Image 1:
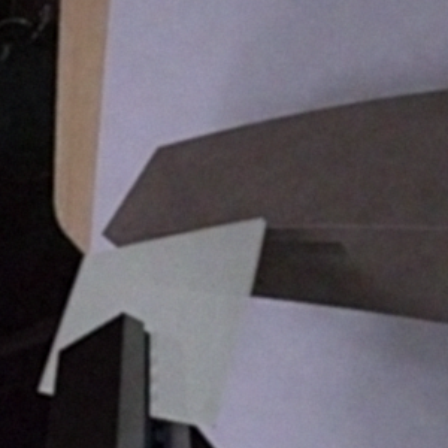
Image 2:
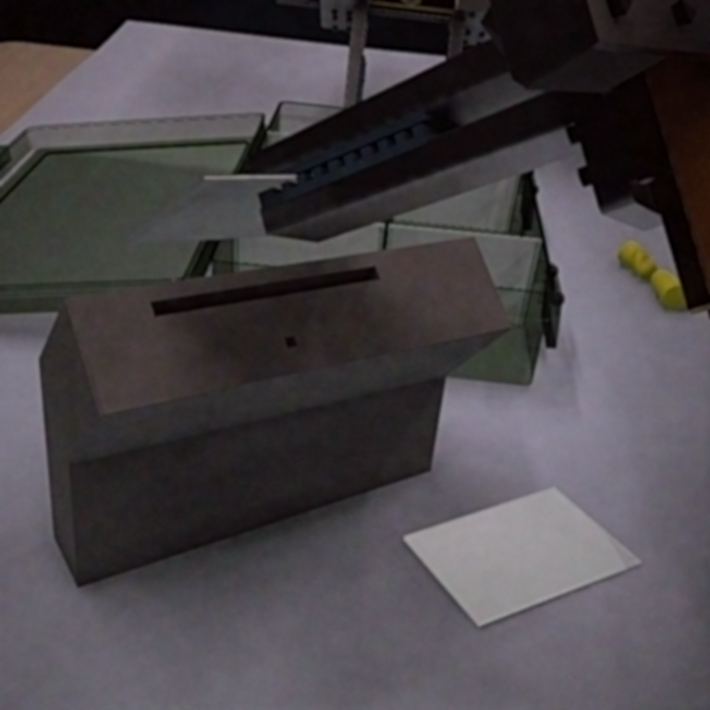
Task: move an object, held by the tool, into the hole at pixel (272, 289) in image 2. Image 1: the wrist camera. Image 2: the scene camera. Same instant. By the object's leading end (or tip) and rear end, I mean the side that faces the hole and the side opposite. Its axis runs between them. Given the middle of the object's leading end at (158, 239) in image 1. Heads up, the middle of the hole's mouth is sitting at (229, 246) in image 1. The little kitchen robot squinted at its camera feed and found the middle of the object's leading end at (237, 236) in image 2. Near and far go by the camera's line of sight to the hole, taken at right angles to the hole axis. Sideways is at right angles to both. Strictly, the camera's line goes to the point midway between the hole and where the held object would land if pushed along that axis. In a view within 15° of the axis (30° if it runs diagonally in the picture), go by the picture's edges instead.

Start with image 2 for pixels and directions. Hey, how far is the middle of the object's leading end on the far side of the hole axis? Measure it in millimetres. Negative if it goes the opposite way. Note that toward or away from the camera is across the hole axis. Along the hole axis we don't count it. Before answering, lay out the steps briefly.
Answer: Image 2: leading end at (237, 236), hole at (272, 289)
Image 1: leading end at (158, 239), hole at (229, 246)
Let g be the gap along the axis, d the offset away from image 2's camera, and s the offset to the right in image 2
s ≈ -15.1 mm
In image 2 it looks 4.7 mm out along the axis: 0.56 g + 0.83 d + 0.04 s = 4.7
In image 1 it looks 6.5 mm out along the axis: 0.9 g - 0.43 d - 0.01 s = 6.5
Solving: g = 7.6 mm, d = 1.2 mm
Final answer: 1.2

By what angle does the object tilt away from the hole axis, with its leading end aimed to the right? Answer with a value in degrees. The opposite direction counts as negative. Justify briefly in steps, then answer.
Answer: Leading end at (237, 236)
10 mm back along its center line: (258, 222)
If it were straight, that would be at (250, 216)
The difference has a component of 9.8 px to the right
At about 4.21 px/mm, that's 9.8 / 4.21 = 2.3 mm
Its rear end leans asin(2.3 / 10) = 13° that way, so its leading end points to the left
Final answer: -13

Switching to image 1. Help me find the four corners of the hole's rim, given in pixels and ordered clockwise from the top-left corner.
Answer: (145, 242), (340, 242), (349, 255), (154, 250)

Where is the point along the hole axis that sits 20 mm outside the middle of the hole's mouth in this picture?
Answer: (191, 316)

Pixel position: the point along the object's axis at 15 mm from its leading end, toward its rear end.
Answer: (141, 298)

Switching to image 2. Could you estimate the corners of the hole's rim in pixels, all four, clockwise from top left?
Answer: (149, 301), (375, 265), (380, 279), (154, 317)

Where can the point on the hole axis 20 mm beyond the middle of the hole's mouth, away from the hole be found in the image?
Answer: (301, 254)

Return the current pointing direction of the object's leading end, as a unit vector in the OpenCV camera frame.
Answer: [-0.60, 0.23, 0.77]

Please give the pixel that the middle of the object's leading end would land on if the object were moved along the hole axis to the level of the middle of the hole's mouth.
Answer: (227, 250)

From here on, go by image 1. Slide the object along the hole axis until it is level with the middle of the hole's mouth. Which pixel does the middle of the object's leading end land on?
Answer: (173, 214)
